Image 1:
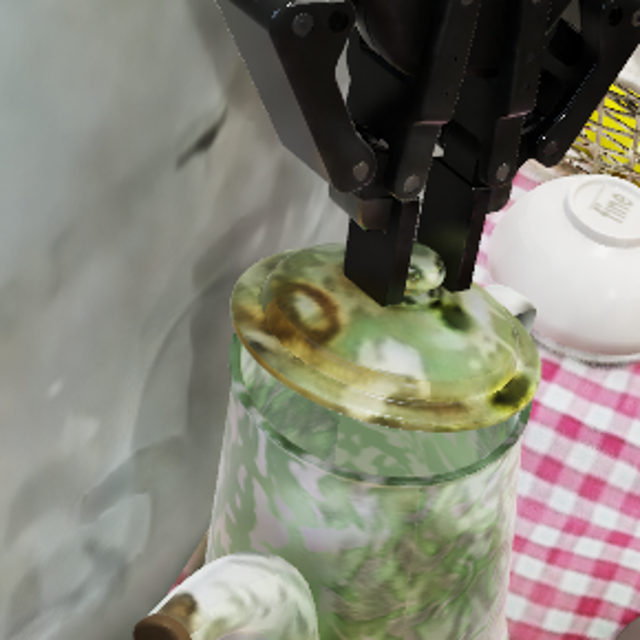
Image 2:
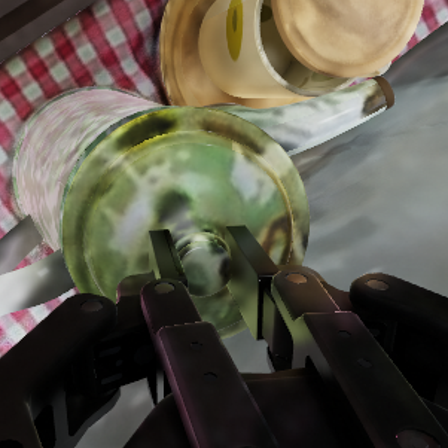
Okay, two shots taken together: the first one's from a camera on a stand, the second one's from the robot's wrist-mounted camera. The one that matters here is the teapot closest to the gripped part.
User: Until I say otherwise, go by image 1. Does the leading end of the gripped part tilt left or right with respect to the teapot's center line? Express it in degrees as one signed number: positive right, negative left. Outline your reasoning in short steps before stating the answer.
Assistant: Leading end at (391, 339)
10 mm back along its center line: (397, 314)
If it were straight, that would be at (394, 318)
The difference has a component of 2.3 px right
At about 3.28 px/mm, that's 2.3 / 3.28 = 0.7 mm
Its back end leans asin(0.7 / 10) = 4° that way, so its leading end points left
Answer: -4
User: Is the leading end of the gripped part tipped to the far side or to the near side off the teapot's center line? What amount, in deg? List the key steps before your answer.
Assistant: If it were straight, the gripped part would be seen about 44° from end-on
It's seen about 56° from end-on
Its back end leans 56 - 44 = 12° to the far side, so its leading end points to the near side
Answer: Near side, 12°
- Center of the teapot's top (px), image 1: (387, 370)
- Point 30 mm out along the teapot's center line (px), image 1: (395, 307)
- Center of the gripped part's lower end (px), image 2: (186, 233)
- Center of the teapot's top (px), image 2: (173, 225)
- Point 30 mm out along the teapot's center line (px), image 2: (200, 243)
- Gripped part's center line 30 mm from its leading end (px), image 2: (201, 266)
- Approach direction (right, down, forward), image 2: [-0.25, -0.18, 0.95]
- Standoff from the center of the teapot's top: 15.5 mm
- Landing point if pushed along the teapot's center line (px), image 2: (173, 224)
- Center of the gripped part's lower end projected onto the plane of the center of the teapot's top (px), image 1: (387, 371)
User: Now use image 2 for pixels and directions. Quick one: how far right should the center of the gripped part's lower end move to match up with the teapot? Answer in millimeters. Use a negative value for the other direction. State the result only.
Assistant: 0.1
